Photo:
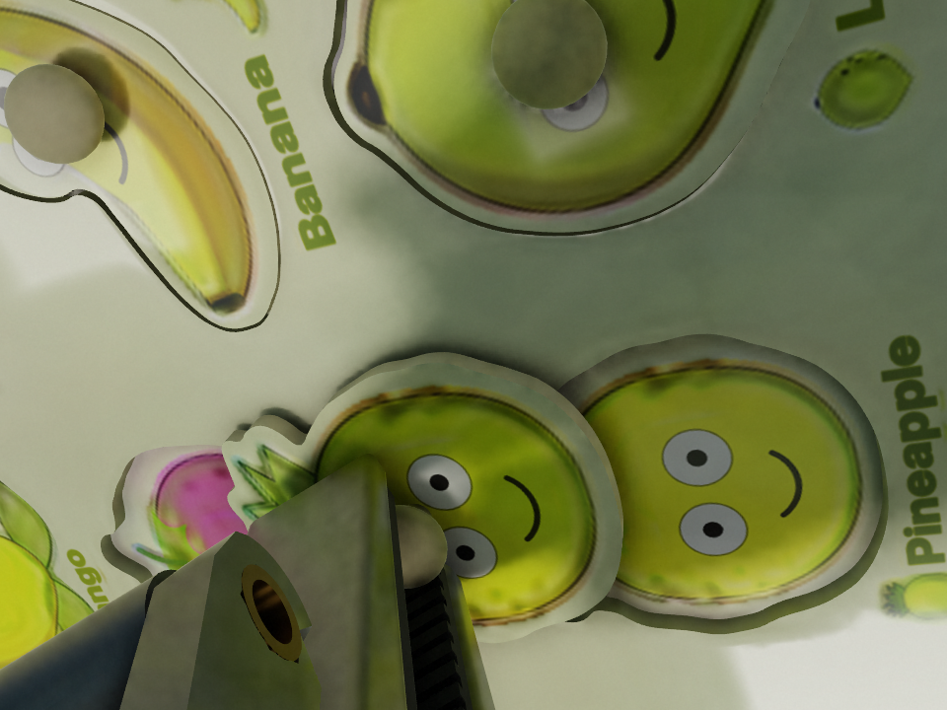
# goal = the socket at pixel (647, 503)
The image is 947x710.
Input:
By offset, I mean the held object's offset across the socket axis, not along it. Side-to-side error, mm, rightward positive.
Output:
-33.6 mm
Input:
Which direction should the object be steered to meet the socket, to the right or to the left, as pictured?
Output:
It should be steered to the right.
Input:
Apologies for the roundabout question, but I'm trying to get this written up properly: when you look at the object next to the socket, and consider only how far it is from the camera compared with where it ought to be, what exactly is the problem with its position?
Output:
It's too far from the camera
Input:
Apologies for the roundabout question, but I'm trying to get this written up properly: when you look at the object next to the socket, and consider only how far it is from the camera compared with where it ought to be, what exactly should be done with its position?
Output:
Move it closer to the camera
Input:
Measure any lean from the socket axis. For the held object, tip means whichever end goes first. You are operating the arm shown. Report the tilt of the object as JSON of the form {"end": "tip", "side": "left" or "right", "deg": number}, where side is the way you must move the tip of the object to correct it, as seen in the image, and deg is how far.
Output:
{"end": "tip", "side": "left", "deg": 2}
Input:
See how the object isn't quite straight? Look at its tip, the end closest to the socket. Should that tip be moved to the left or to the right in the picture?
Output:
Left
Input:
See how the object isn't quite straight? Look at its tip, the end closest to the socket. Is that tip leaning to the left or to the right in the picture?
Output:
Right
